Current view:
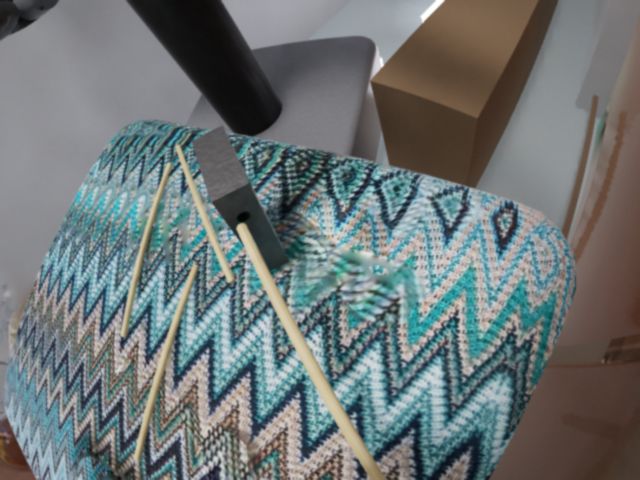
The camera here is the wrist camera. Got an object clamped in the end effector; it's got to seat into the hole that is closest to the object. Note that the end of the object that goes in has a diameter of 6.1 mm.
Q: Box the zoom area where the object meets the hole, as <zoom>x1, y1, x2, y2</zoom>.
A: <zoom>200, 190, 300, 290</zoom>
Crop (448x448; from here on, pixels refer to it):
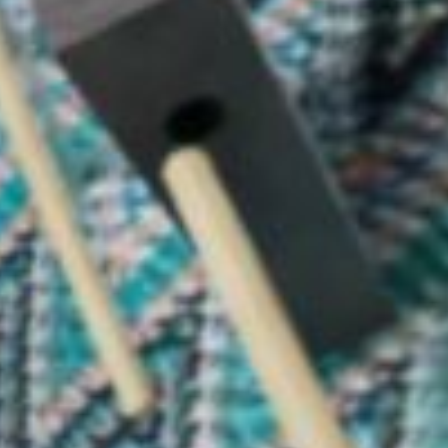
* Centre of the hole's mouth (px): x=195, y=121
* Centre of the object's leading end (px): x=181, y=157
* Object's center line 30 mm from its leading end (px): x=281, y=366
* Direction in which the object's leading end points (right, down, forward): [-0.47, -0.83, 0.30]
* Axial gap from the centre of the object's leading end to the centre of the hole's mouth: 6.1 mm
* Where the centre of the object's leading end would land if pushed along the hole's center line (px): x=167, y=122
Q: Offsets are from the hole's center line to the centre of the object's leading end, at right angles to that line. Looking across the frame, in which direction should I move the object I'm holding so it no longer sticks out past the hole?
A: To the right.
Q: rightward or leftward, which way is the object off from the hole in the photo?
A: leftward
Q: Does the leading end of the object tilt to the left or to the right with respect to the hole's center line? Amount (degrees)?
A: Left, 2 deg
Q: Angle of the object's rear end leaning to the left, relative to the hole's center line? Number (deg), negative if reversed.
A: -2
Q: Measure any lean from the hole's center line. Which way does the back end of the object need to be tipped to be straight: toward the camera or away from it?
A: The back end needs to be tipped toward the camera.
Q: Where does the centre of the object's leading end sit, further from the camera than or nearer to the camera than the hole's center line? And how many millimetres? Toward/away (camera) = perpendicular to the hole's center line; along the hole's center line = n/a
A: Nearer, 2.1 mm
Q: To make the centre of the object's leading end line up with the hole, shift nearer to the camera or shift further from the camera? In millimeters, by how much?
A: Further, 2.1 mm
